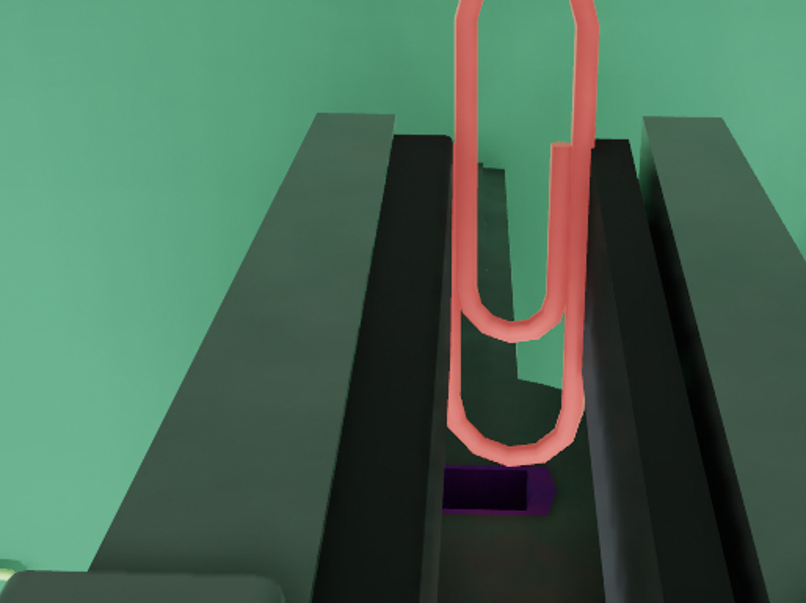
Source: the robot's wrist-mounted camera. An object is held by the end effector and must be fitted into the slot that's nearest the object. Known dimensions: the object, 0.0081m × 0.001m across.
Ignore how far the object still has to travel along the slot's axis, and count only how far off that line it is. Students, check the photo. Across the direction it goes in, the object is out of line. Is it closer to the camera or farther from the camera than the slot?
Closer
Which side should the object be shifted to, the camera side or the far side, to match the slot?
The far side, 3.3 mm.
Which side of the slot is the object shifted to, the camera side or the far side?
The camera side, 3.3 mm.
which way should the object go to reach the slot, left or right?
left
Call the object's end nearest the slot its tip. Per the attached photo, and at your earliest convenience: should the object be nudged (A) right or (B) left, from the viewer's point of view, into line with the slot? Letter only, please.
B
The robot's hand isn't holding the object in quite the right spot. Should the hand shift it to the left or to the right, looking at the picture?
It should shift it to the left.
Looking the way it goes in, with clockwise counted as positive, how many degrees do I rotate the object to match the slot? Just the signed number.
-12
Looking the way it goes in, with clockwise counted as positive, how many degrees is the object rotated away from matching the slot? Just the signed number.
+12
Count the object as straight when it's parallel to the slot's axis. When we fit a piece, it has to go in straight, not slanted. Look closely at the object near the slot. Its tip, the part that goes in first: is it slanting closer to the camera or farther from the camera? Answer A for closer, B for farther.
A
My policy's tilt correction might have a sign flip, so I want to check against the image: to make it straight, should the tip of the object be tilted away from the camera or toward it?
The tip should be tilted away from the camera.
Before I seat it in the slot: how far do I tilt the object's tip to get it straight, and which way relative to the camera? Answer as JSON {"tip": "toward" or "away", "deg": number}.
{"tip": "away", "deg": 6}
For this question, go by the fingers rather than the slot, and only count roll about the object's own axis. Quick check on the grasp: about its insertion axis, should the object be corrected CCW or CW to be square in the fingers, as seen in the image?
CCW
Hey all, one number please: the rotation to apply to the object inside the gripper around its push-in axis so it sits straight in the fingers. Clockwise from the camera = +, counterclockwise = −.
-13°
